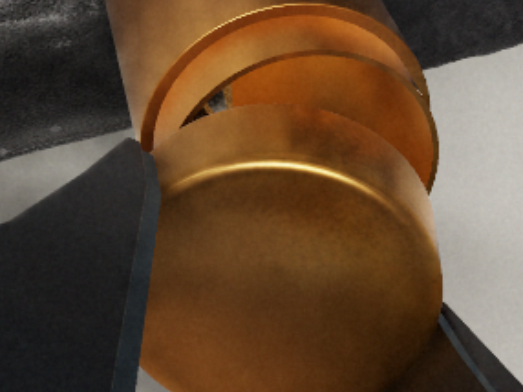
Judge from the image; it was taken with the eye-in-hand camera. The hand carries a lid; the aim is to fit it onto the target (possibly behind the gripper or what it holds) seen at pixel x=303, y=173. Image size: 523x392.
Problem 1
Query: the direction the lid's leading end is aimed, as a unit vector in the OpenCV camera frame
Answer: [0.03, -0.49, 0.87]
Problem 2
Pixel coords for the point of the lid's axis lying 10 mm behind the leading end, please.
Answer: (273, 299)
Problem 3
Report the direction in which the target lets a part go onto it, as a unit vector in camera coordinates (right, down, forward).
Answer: [-0.20, -0.50, 0.85]
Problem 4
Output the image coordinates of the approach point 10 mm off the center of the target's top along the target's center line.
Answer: (325, 229)
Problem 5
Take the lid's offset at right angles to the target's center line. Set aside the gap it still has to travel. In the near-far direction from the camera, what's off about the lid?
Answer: It's too far from the camera.
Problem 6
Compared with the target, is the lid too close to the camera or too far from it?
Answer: Too far
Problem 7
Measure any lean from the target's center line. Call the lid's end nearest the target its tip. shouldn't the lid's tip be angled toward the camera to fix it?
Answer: yes
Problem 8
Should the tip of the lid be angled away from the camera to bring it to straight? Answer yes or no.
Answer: no
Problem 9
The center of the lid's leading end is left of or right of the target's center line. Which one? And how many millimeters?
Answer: Left, 5.1 mm
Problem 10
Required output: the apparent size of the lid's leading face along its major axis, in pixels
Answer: 318 px
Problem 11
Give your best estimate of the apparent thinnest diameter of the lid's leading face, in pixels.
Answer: 257 px
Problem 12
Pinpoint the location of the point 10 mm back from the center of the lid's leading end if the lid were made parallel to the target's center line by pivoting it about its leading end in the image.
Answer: (296, 300)
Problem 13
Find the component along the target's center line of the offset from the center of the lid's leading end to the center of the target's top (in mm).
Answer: 5.4 mm
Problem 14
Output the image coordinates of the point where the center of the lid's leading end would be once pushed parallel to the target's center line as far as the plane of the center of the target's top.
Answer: (265, 208)
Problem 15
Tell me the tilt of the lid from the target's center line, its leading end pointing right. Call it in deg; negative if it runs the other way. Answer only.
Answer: 12
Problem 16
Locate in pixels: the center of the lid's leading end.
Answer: (276, 239)
